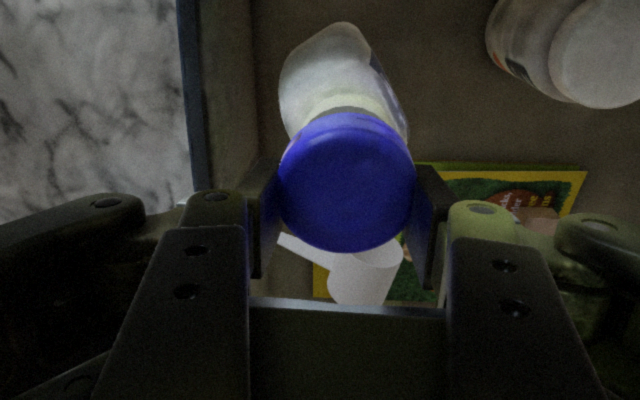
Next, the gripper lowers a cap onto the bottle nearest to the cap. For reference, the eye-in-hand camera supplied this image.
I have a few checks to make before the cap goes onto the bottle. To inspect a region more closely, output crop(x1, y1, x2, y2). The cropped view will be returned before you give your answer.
crop(240, 60, 480, 300)
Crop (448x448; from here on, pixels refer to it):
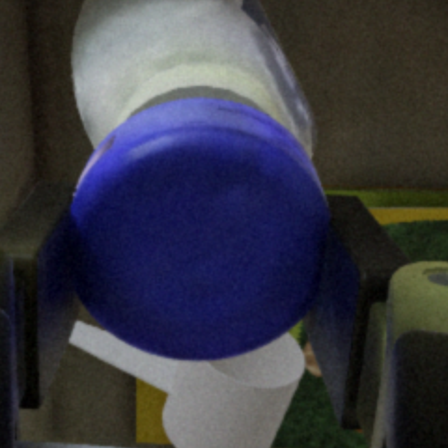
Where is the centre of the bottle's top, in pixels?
[198, 176]
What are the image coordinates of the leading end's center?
[197, 211]
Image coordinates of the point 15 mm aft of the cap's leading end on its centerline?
[198, 256]
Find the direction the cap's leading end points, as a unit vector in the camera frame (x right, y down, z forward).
[0.05, -0.50, 0.87]
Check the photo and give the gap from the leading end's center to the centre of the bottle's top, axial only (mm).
24.0 mm
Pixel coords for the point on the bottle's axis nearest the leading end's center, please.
[198, 231]
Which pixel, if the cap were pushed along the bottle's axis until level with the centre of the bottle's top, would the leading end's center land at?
[197, 158]
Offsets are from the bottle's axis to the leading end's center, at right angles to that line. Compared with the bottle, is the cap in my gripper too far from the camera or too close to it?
It's too close to the camera.
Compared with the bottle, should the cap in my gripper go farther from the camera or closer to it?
It should go farther from the camera.
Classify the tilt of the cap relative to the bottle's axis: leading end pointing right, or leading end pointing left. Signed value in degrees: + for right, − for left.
0
